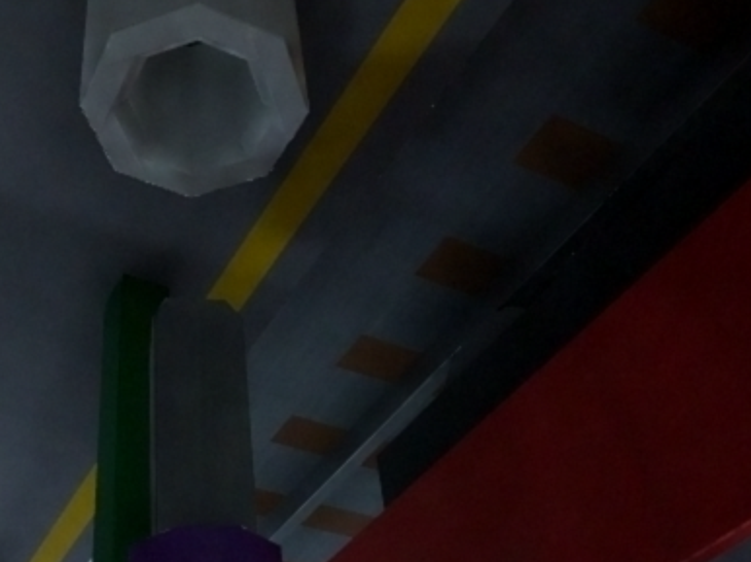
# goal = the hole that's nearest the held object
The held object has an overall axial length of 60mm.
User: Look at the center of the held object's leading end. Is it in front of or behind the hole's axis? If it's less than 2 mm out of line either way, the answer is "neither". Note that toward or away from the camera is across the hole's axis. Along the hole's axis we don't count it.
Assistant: behind
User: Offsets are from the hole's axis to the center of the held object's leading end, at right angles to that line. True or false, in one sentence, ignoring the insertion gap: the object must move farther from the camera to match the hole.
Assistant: False, it must not move farther from the camera.
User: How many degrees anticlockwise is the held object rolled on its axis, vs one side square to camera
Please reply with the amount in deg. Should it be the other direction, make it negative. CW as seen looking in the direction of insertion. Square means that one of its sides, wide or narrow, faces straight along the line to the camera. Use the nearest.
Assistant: -6
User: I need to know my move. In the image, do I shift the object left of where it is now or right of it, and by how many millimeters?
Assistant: Right of it, 1 mm
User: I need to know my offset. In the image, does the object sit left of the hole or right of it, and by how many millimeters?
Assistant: Left of it, 1 mm
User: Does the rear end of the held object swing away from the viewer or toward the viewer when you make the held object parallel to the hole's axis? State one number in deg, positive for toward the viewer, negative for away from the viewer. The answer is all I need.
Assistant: 7
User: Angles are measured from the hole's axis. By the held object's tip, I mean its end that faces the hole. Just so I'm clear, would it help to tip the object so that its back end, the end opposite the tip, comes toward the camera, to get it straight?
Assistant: Yes
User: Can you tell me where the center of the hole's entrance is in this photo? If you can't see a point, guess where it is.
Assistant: x=195, y=109
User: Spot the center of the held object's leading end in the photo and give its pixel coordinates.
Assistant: x=193, y=315
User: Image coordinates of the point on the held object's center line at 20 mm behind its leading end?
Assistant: x=201, y=510
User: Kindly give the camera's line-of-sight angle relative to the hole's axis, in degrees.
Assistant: 36 deg
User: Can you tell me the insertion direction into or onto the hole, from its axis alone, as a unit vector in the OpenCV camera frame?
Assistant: [-0.03, -0.79, 0.61]
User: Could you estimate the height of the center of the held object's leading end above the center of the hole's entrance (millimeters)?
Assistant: 24 mm
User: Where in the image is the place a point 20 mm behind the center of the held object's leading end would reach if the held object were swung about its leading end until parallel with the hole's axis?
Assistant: x=198, y=497
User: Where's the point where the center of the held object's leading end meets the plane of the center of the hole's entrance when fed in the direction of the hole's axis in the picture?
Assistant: x=190, y=148
